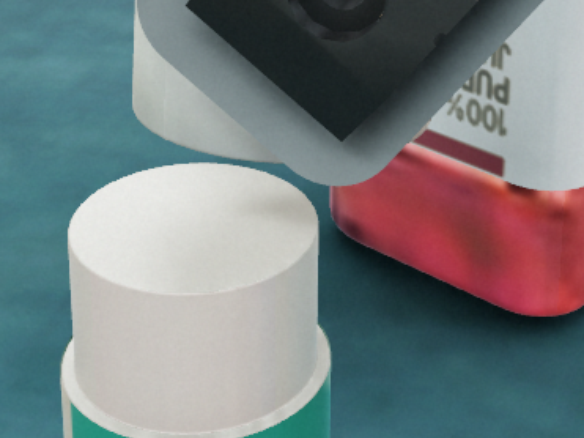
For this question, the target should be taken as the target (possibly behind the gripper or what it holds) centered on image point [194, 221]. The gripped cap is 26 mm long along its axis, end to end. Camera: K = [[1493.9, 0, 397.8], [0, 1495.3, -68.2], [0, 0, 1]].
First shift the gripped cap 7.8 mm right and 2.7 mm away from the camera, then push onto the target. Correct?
Not yet. That move goes the wrong way. Swing the gripped cap's tail end 3 degrees left and 7 degrees toward the camera, pivoting on its leading end. Move the gripped cap 7.8 mm left and 2.7 mm away from the camera. Then slide it straight on.
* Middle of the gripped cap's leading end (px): [283, 107]
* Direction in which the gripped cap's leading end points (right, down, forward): [-0.07, 0.97, 0.23]
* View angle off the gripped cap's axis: 70 degrees
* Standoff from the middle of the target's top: 12.4 mm
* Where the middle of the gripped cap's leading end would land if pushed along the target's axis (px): [283, 234]
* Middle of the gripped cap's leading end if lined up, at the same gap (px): [190, 95]
